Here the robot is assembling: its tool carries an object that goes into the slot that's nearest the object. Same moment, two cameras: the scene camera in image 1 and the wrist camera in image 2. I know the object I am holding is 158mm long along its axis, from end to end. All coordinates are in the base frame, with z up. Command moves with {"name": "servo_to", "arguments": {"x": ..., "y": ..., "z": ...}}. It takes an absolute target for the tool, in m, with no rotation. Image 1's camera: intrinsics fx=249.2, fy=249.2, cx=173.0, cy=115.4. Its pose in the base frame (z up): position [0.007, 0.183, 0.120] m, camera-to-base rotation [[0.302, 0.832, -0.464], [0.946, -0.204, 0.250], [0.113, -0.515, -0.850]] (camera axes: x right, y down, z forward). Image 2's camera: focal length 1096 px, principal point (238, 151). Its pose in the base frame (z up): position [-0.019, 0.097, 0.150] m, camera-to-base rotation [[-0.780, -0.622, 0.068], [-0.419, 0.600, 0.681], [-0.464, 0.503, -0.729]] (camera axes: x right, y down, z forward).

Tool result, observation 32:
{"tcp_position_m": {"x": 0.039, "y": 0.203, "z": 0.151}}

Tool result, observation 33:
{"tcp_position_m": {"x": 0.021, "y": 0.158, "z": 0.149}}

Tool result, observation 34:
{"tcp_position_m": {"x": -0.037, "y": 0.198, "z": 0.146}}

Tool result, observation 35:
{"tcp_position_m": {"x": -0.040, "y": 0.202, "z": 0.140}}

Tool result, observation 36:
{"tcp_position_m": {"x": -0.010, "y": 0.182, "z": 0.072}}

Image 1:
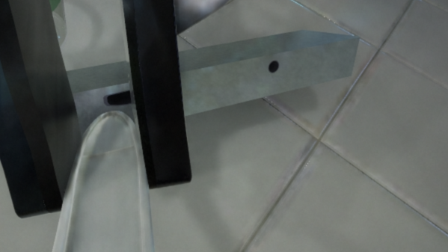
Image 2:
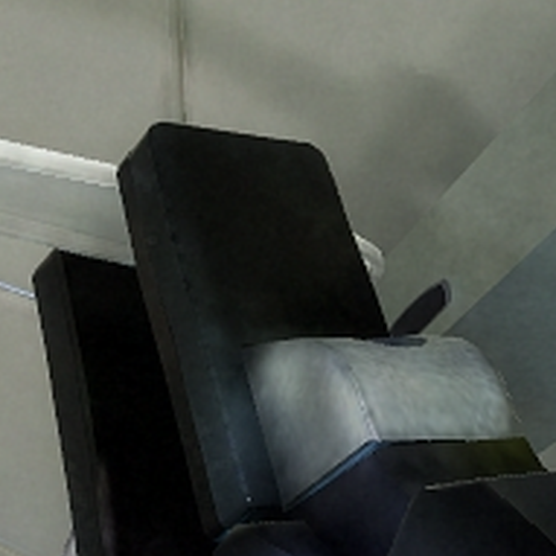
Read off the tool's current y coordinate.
0.182
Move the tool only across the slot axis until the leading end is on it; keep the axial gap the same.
{"name": "servo_to", "arguments": {"x": -0.010, "y": 0.189, "z": 0.073}}
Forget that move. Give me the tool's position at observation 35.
{"x": -0.040, "y": 0.202, "z": 0.140}
